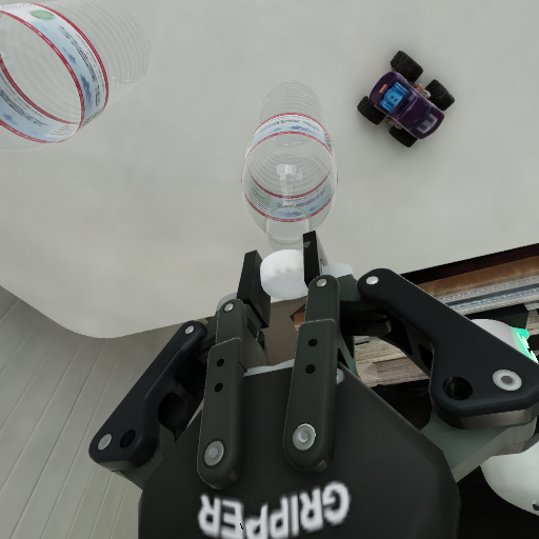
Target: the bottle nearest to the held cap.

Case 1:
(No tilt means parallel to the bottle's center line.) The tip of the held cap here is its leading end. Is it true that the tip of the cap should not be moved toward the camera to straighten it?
Yes

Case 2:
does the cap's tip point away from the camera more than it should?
no

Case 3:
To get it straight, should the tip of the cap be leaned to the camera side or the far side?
Lean it 5.6° to the far side.

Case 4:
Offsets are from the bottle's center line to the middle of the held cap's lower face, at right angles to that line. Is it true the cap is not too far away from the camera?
No

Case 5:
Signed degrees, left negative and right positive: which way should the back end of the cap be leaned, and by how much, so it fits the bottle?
-4.2°

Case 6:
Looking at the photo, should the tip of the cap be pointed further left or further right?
It should be pointed further right.

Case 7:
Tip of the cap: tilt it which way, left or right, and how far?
4.2° to the right
